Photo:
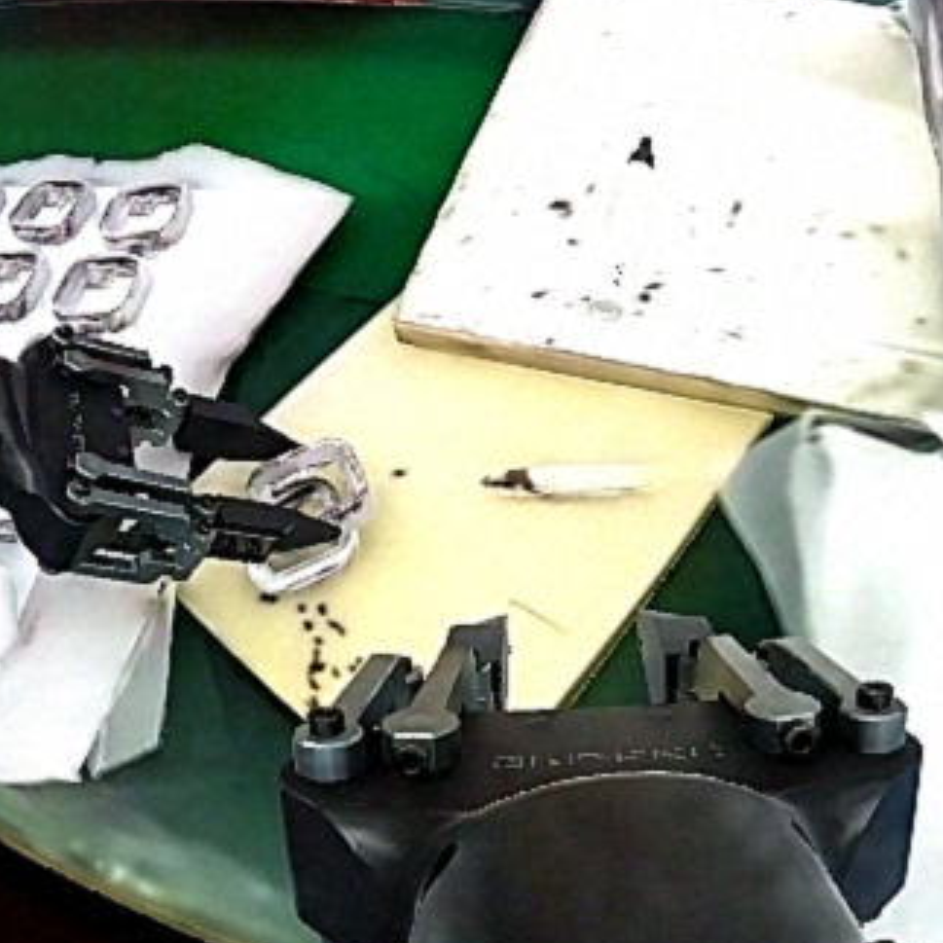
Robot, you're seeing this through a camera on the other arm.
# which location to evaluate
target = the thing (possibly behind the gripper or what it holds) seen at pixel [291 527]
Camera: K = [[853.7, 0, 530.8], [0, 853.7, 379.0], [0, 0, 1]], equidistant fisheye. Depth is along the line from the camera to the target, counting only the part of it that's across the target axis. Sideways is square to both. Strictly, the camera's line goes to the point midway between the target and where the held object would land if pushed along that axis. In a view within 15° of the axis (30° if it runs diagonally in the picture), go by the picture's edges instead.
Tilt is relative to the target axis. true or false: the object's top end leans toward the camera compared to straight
false
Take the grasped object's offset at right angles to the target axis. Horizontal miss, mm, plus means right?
13 mm
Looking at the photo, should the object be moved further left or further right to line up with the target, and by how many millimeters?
Further left, 13 mm
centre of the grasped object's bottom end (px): [312, 502]
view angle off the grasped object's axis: 38°
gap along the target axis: 10 mm
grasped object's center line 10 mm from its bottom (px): [305, 488]
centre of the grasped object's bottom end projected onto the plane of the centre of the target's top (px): [318, 513]
